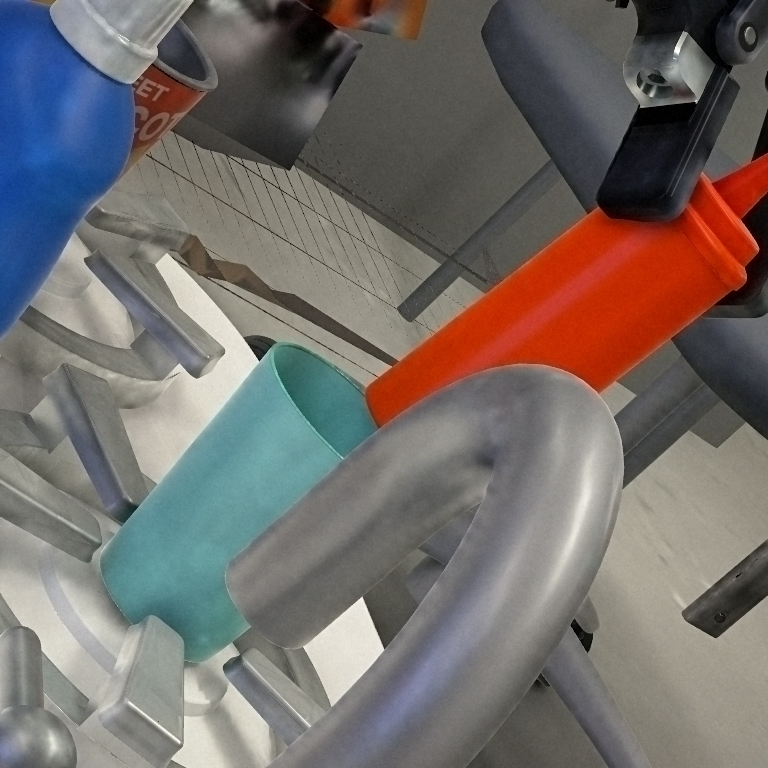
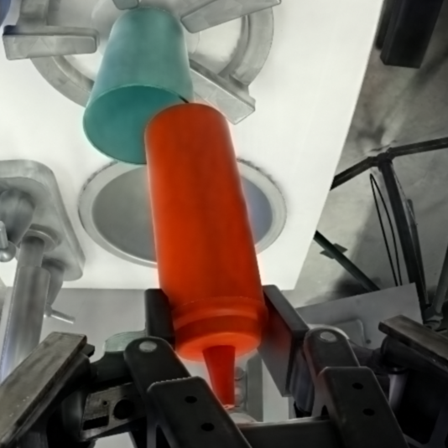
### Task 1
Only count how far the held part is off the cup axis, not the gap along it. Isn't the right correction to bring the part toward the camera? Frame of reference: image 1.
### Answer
Yes

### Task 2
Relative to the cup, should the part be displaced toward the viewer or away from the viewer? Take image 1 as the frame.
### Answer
Toward the viewer

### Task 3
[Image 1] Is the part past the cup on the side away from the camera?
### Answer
Yes

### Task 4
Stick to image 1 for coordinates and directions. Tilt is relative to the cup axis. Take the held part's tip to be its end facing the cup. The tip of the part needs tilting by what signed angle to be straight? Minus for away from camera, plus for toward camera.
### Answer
-4°

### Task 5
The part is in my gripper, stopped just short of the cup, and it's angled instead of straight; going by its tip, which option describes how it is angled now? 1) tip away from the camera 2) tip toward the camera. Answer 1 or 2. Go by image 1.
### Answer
2

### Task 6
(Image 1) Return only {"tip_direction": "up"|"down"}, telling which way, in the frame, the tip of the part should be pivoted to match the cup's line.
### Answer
{"tip_direction": "down"}

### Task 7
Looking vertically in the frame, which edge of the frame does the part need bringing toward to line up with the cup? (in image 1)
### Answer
The top edge
